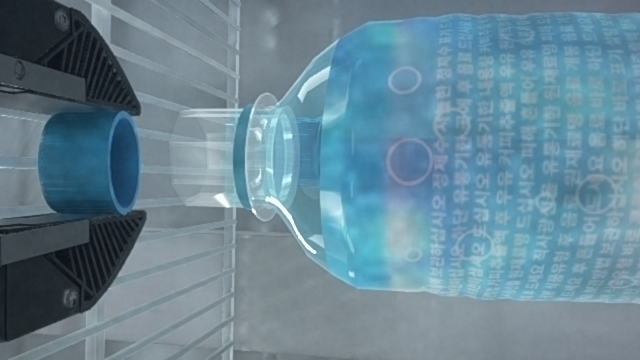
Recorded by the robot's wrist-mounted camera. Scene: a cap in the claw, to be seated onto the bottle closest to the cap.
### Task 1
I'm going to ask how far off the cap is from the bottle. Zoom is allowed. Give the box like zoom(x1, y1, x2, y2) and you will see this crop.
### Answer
zoom(50, 20, 320, 290)
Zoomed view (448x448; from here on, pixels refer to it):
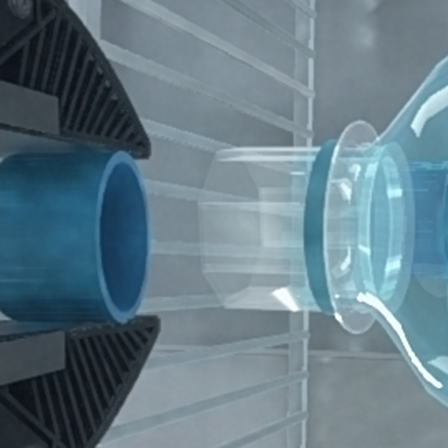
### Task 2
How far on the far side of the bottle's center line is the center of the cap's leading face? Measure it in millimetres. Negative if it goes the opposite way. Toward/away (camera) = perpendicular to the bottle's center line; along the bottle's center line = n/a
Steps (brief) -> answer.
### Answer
Leading end at (126, 237), bottle at (233, 226)
Gap along the axis ≈ 29.7 mm
Pushed straight on, it lands at (278, 239)
Its miss has a component of 45.3 px away from the camera
Scale that way ≈ 2.34 px/mm
Offset = 45.3 / 2.34 = 19.4 mm
Answer: +19.4
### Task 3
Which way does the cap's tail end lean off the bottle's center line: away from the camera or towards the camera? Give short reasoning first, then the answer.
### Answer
Leading end at (126, 237)
20 mm back along its center line: (16, 238)
If it were straight, that would be at (28, 235)
The difference has a component of 15.3 px towards the camera
At about 3.42 px/mm, that's 15.3 / 3.42 = 4.5 mm
Its tail end leans asin(4.5 / 20) = 13° that way, so its leading end points away from the camera
Answer: Towards
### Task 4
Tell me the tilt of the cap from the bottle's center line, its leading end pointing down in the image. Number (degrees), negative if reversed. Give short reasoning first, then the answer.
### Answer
Leading end at (126, 237)
20 mm back along its center line: (16, 238)
If it were straight, that would be at (28, 235)
The difference has a component of 2.4 px down in the image
At about 5.39 px/mm, that's 2.4 / 5.39 = 0.4 mm
Its tail end leans asin(0.4 / 20) = 1° that way, so its leading end points up in the image
Answer: -1
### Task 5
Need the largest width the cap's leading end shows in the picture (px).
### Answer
172 px
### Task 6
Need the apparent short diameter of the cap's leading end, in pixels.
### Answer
54 px
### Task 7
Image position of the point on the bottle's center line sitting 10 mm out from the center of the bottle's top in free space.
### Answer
(174, 225)
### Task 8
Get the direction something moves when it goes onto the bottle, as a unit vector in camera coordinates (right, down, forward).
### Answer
[0.98, 0.02, -0.20]
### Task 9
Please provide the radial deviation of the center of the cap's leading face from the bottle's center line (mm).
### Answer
19.5 mm
